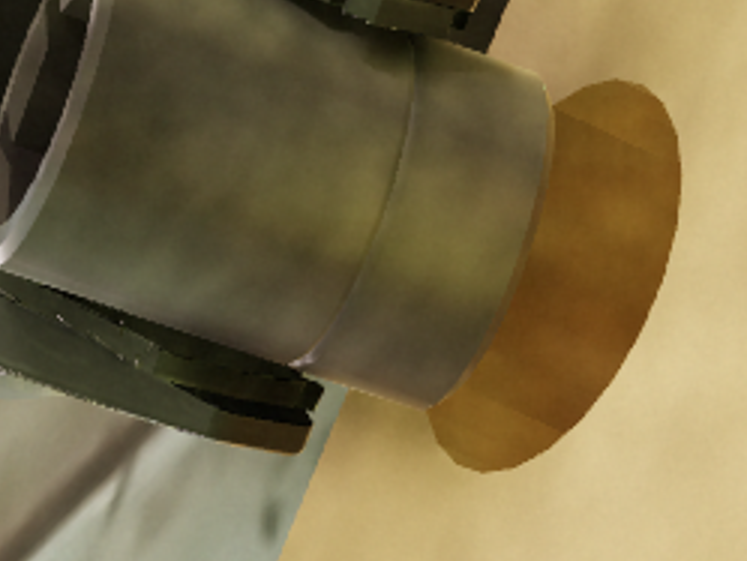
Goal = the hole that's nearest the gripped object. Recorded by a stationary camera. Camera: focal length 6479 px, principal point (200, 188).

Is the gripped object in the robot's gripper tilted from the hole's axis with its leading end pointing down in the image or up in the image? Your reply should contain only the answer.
up
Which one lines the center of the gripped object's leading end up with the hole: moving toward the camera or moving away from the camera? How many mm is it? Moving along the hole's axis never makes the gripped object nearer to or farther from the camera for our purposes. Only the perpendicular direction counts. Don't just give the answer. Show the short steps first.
Leading end at (485, 245), hole at (549, 274)
Gap along the axis ≈ 6.3 mm
Pushed straight in, it lands at (547, 273)
Its miss has a component of 2.0 px away from the camera
Scale that way ≈ 6.17 px/mm
Offset = 2.0 / 6.17 = 0.3 mm
Answer: toward, 0.3 mm
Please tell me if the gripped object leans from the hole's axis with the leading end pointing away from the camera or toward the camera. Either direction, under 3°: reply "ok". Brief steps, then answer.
If it were straight, the gripped object would be seen about 61° from end-on
It's seen about 75° from end-on
Its tail end leans 75 - 61 = 14° away from the camera, so its leading end points toward the camera
Answer: toward
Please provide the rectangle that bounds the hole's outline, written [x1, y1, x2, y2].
[422, 78, 682, 473]
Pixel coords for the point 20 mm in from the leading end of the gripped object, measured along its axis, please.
(253, 164)
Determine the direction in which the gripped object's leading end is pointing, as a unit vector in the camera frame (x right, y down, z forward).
[0.92, 0.32, 0.22]
